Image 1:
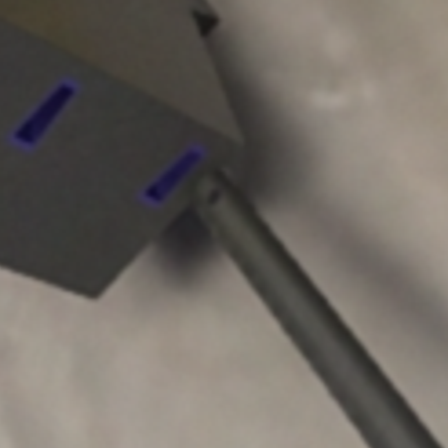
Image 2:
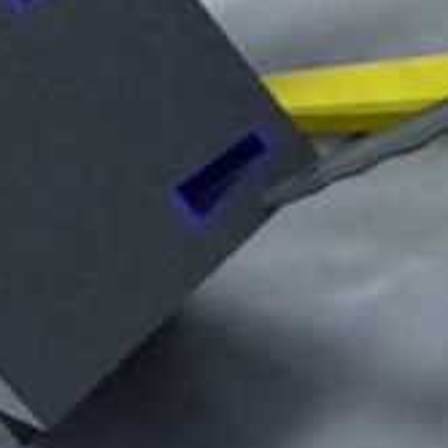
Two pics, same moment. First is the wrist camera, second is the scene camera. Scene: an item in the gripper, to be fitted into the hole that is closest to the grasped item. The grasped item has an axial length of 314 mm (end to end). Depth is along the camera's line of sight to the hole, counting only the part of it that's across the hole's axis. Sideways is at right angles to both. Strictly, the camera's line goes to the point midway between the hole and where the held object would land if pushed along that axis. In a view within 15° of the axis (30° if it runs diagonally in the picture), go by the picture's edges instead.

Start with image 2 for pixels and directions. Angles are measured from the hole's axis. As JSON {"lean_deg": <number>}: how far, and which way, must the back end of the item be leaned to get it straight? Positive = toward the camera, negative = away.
{"lean_deg": 12}

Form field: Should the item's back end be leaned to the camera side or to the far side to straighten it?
The back end should be leaned 12° to the camera side.

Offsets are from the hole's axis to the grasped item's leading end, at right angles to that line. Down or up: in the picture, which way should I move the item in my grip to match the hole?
up

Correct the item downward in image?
No

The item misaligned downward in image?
Yes

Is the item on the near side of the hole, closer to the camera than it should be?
No
